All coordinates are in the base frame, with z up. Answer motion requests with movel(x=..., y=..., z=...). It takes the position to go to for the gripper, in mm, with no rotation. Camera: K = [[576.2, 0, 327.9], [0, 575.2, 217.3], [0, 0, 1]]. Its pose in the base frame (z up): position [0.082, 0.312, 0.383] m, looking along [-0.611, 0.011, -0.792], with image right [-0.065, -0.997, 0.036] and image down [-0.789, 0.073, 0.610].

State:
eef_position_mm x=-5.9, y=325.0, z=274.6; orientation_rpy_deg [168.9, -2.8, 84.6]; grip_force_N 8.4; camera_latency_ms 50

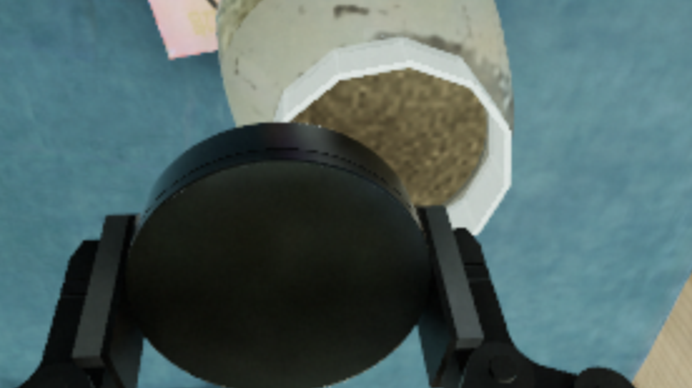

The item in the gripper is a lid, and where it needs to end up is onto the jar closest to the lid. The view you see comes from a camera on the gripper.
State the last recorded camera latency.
50 ms
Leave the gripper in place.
movel(x=-5.9, y=325.0, z=274.6)
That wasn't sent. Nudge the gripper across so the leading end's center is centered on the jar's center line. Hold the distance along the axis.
movel(x=6.0, y=298.3, z=274.6)
